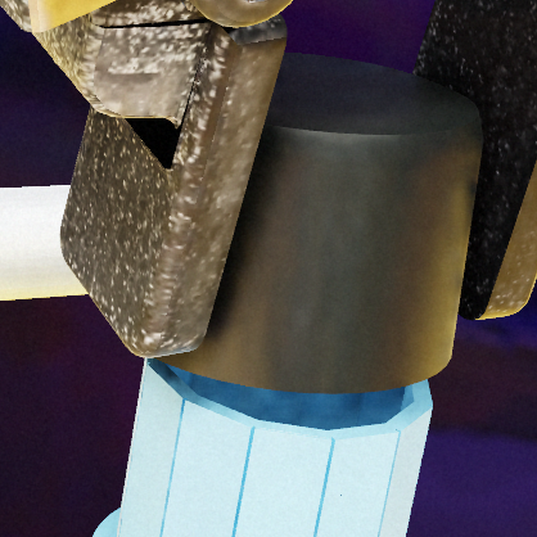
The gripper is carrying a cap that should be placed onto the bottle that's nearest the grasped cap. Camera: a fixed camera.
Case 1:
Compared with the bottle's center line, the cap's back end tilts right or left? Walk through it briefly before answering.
Leading end at [280, 330]
20 mm back along its center line: [299, 153]
If it were straight, that would be at [311, 159]
The difference has a component of 13.5 px left
At about 9.42 px/mm, that's 13.5 / 9.42 = 1.4 mm
Its back end leans asin(1.4 / 20) = 4° that way, so its leading end points right
=> Left
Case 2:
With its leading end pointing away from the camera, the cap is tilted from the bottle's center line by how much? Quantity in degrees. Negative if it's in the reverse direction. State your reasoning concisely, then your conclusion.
If it were straight, the cap would be seen about 66° from end-on
It's seen about 71° from end-on
Its back end leans 71 - 66 = 5° farther from the camera, so its leading end points closer to the camera
=> -5
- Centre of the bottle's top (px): [288, 366]
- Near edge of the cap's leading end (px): [267, 390]
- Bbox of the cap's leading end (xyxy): [111, 275, 451, 394]
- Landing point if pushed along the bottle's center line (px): [275, 360]
